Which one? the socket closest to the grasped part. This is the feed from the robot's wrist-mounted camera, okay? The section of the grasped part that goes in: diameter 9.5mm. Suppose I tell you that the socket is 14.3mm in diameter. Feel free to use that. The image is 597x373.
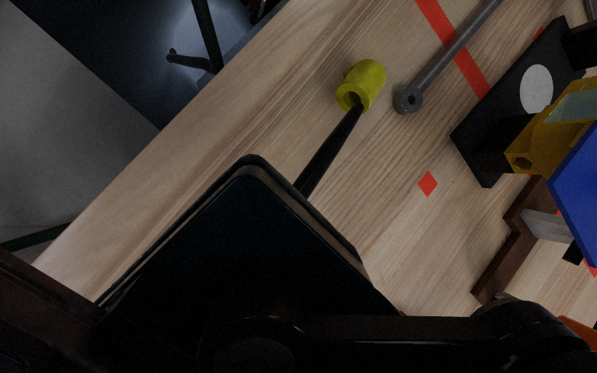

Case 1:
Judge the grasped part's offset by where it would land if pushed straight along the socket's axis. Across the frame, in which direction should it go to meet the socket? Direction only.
left

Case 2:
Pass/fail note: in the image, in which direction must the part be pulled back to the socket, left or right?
Left

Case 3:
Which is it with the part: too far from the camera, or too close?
Too close to the camera, 4 mm.

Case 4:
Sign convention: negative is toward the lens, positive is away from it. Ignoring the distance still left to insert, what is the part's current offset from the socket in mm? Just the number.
-4

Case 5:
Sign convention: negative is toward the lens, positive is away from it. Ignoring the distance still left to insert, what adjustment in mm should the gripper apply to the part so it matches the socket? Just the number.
4

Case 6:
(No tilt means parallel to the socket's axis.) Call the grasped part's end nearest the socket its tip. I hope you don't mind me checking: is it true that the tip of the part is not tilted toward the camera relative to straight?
Yes

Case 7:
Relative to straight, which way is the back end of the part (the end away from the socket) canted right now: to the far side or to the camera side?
Camera side

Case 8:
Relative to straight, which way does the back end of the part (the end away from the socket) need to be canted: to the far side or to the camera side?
Far side
